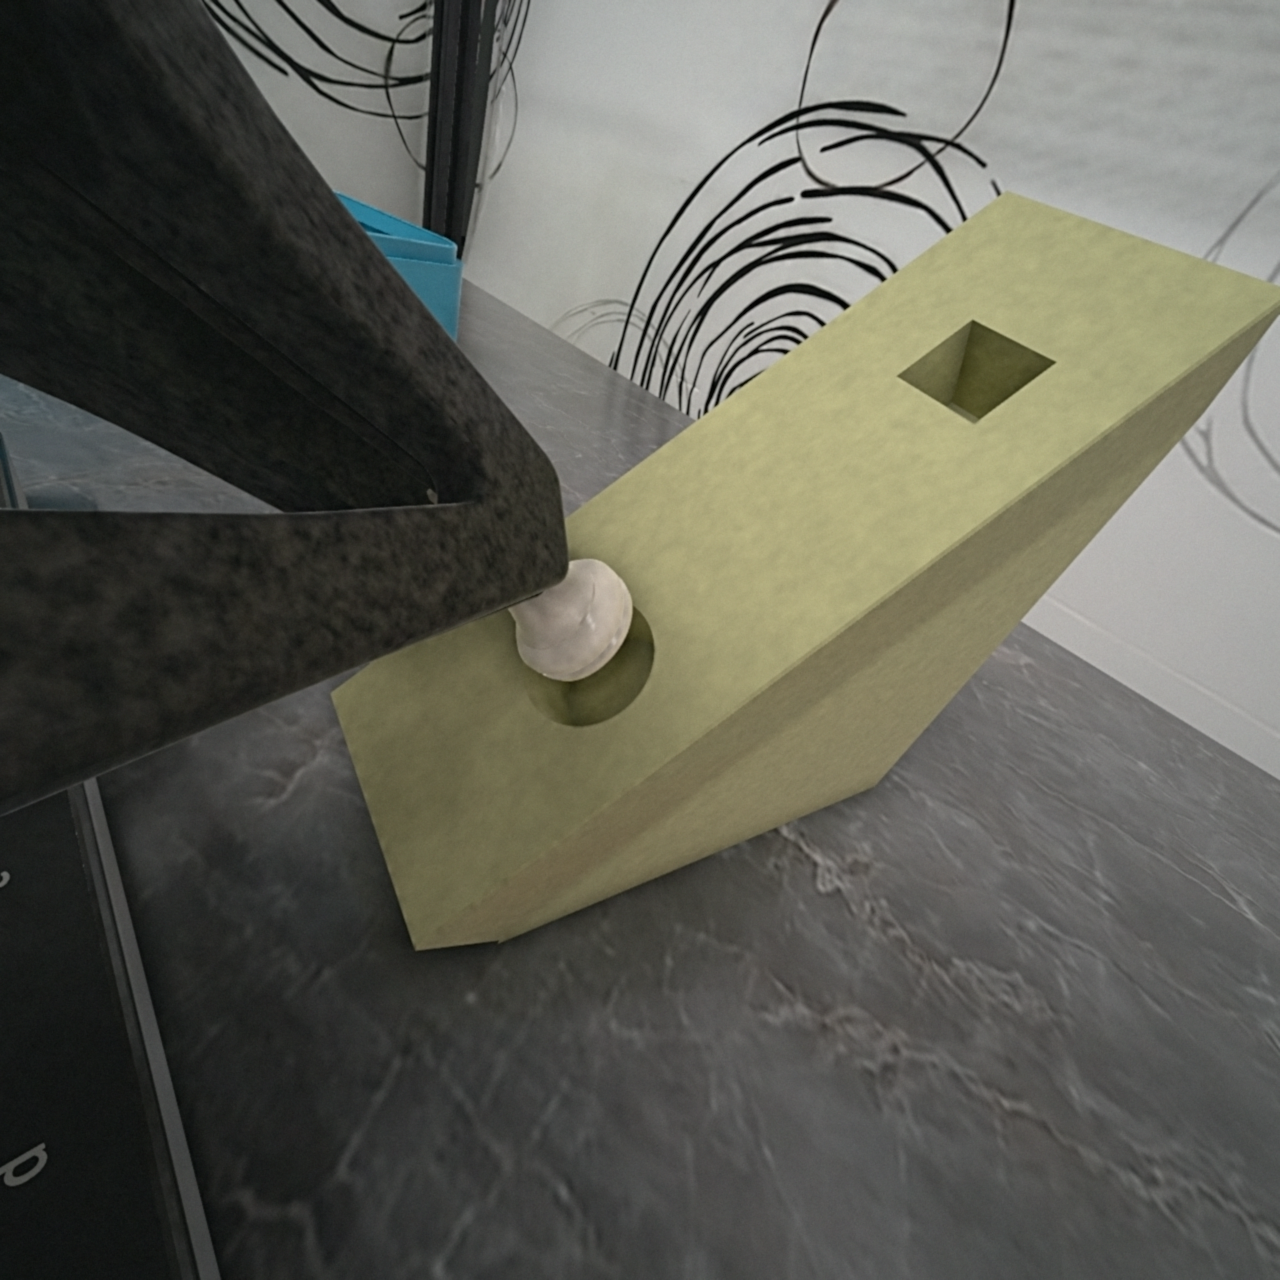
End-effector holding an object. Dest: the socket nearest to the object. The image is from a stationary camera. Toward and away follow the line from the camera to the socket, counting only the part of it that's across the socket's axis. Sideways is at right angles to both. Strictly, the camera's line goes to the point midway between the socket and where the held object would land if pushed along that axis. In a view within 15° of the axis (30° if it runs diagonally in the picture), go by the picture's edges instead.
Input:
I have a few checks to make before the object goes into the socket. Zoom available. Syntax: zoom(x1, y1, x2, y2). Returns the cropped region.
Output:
zoom(460, 500, 740, 780)
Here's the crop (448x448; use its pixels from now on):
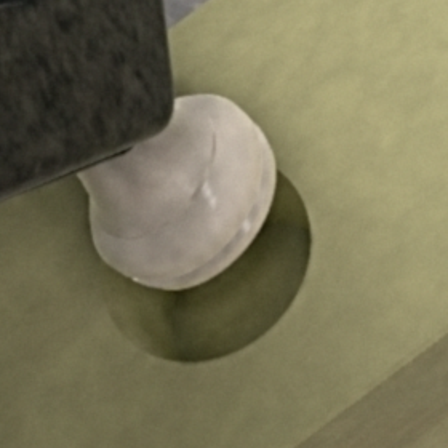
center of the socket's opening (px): (202, 252)
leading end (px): (199, 204)
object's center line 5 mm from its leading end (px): (165, 178)
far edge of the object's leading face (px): (160, 160)
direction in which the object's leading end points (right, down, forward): [0.54, 0.44, 0.72]
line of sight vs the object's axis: 49°
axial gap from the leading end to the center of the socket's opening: 2.5 mm
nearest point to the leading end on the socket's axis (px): (192, 241)
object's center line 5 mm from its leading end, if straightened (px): (178, 180)
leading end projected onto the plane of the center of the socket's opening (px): (209, 215)
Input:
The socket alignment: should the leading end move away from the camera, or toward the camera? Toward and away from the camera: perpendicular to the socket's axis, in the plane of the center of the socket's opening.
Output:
toward
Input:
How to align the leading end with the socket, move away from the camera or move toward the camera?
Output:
toward
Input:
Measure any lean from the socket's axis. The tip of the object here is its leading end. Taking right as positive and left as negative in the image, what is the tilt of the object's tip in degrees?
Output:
8°
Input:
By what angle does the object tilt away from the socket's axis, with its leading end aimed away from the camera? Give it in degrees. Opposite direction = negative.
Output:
-15
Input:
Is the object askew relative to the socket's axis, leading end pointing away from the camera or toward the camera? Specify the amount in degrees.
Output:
toward, 15°
